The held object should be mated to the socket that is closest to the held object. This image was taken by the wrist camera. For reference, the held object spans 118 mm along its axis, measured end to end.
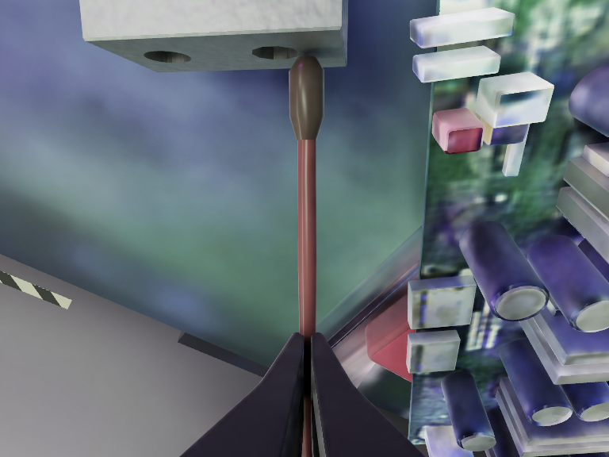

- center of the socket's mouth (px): [275, 53]
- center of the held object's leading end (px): [306, 58]
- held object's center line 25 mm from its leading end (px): [306, 159]
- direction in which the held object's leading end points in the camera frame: [-0.01, -0.98, -0.17]
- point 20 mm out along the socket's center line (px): [276, 135]
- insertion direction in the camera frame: [0.00, -0.98, -0.18]
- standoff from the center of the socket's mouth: 1.3 mm
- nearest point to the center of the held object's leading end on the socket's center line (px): [275, 58]
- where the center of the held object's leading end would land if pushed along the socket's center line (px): [306, 52]
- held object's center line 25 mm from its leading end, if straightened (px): [306, 159]
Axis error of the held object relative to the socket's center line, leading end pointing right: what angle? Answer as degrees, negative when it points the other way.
0
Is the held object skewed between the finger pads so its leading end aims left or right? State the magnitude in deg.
0°
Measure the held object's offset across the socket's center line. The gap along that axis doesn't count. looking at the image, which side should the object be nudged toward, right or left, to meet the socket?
left
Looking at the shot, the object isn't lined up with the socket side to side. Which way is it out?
Right
